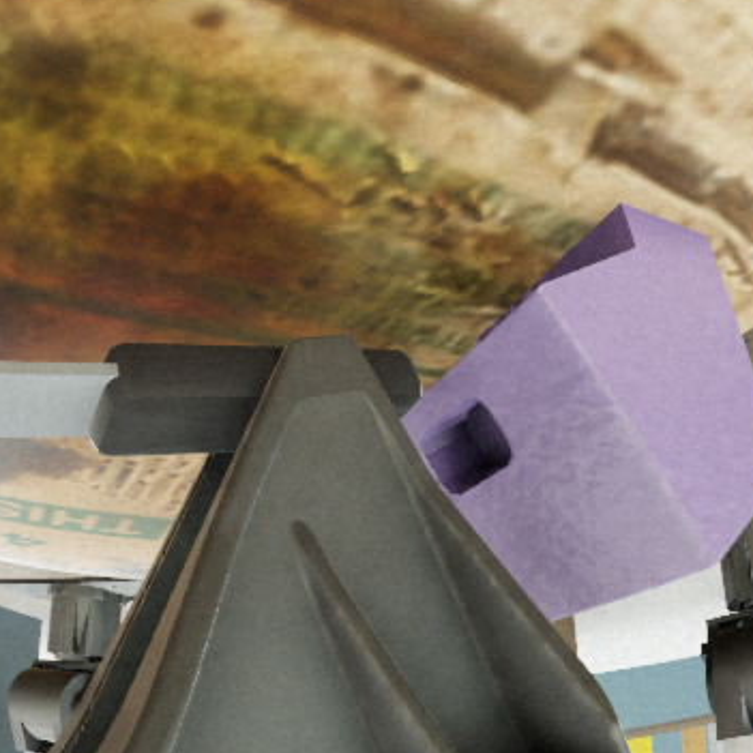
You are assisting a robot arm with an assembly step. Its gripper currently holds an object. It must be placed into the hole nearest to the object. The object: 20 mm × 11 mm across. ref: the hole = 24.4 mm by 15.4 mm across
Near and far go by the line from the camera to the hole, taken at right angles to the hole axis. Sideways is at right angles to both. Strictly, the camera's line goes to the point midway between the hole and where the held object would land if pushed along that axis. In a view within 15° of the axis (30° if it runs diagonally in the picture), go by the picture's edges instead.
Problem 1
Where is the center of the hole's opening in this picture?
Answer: (463, 448)
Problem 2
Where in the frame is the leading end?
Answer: (396, 397)
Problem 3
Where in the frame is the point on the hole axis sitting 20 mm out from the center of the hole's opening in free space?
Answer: (390, 488)
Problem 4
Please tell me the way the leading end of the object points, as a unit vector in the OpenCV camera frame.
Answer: [0.84, 0.04, 0.55]
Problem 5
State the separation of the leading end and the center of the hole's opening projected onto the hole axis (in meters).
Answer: 0.013
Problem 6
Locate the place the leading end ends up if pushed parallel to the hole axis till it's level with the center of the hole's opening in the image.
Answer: (443, 376)
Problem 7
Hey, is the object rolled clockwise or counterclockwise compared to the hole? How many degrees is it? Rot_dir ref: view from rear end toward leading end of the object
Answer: 5° counterclockwise
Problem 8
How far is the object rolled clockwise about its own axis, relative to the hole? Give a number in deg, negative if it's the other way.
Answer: -5
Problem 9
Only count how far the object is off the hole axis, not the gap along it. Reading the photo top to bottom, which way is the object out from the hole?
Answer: Toward the top
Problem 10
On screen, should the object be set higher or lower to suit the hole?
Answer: lower
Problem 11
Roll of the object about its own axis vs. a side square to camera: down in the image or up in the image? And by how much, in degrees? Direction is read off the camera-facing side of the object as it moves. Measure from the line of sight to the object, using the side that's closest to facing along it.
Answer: 30° up
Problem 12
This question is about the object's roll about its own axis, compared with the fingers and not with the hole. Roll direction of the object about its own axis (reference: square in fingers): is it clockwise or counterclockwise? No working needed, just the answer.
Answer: Counterclockwise
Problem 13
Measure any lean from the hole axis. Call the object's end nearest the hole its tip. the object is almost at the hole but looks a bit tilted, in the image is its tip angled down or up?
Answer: its tip is angled down.
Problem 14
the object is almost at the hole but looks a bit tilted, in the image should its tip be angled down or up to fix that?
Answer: its tip should be angled up.
